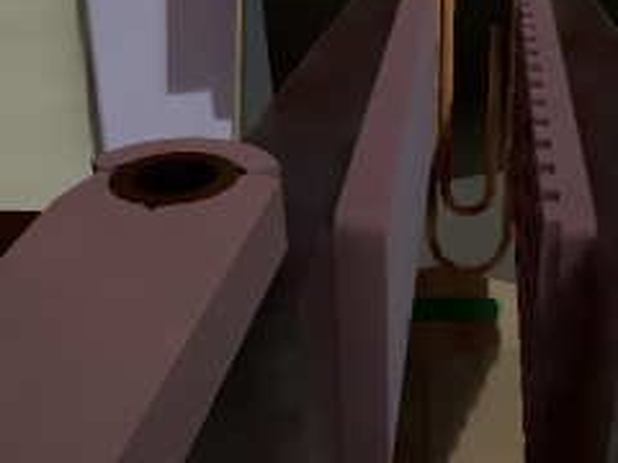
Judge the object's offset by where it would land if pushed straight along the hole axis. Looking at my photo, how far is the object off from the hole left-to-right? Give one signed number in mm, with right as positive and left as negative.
+4.0 mm
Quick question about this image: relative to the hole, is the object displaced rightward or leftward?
It's displaced rightward.
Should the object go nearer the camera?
Yes
